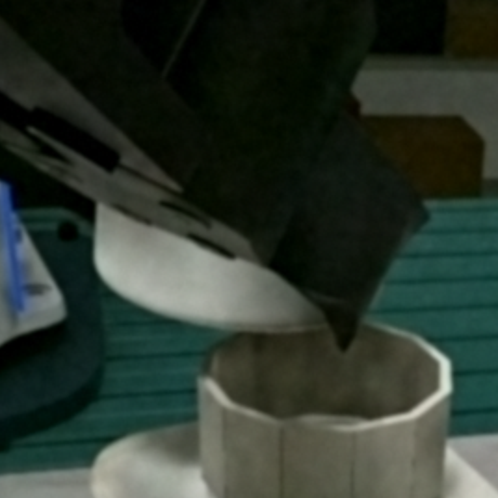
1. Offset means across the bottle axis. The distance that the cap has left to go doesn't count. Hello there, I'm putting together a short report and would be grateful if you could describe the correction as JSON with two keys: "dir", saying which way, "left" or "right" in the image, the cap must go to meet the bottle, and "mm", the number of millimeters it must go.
{"dir": "right", "mm": 12.6}
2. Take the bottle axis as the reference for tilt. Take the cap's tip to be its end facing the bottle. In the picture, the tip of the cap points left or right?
left
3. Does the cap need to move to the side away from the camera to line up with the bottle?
No
